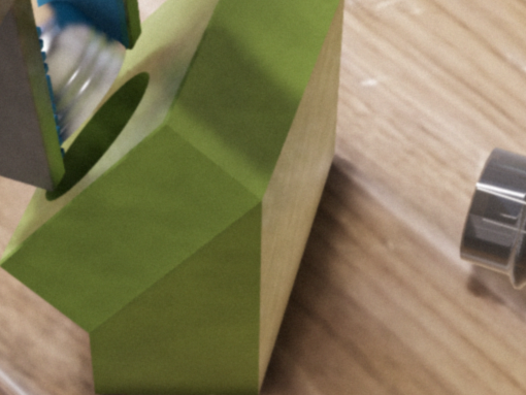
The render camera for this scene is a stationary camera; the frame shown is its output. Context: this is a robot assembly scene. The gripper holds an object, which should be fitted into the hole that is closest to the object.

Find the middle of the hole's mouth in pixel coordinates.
(96, 136)
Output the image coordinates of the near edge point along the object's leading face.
(92, 112)
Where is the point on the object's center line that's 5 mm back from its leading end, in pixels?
(61, 88)
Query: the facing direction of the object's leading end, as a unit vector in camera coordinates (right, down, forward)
[0.73, 0.60, 0.32]
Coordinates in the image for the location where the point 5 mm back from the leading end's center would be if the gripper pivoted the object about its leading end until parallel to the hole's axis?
(61, 88)
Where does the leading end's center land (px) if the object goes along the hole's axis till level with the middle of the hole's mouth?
(107, 125)
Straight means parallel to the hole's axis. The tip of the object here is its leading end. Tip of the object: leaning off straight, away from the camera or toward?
Away
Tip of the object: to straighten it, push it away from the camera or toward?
Toward
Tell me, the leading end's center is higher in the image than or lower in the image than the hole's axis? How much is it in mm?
3.5 mm higher
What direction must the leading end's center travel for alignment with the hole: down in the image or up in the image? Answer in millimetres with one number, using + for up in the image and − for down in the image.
-3.5
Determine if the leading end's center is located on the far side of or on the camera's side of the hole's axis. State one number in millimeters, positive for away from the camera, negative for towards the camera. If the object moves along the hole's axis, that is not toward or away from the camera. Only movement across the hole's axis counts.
-1.8
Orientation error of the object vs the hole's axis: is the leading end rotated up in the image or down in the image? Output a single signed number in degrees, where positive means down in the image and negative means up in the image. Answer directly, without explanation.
+1
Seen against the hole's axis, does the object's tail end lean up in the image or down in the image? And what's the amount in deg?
1° up
